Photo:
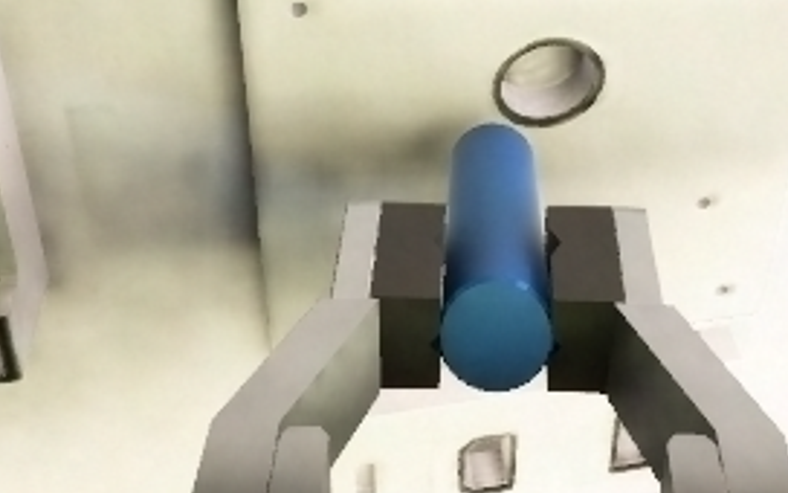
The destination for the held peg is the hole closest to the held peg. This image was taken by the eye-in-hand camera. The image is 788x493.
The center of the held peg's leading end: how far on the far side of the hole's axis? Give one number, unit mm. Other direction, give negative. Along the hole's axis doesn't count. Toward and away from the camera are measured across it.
4
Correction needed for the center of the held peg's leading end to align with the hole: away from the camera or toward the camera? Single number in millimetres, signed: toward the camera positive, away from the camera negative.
4
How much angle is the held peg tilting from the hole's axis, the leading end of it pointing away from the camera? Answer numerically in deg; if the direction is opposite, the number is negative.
25
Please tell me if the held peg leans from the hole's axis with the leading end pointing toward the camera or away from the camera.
away
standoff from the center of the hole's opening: 11 mm
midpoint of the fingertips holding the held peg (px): [495, 226]
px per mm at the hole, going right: 5.2
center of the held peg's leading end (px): [492, 164]
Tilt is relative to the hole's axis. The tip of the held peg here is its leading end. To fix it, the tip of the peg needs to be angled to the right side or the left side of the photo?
It needs to be angled to the left side.
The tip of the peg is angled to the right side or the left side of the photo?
It is angled to the right side.
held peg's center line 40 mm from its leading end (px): [495, 295]
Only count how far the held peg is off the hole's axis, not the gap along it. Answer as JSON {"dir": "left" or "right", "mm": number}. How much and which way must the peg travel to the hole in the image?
{"dir": "right", "mm": 14}
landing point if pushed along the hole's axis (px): [483, 118]
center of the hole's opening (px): [548, 83]
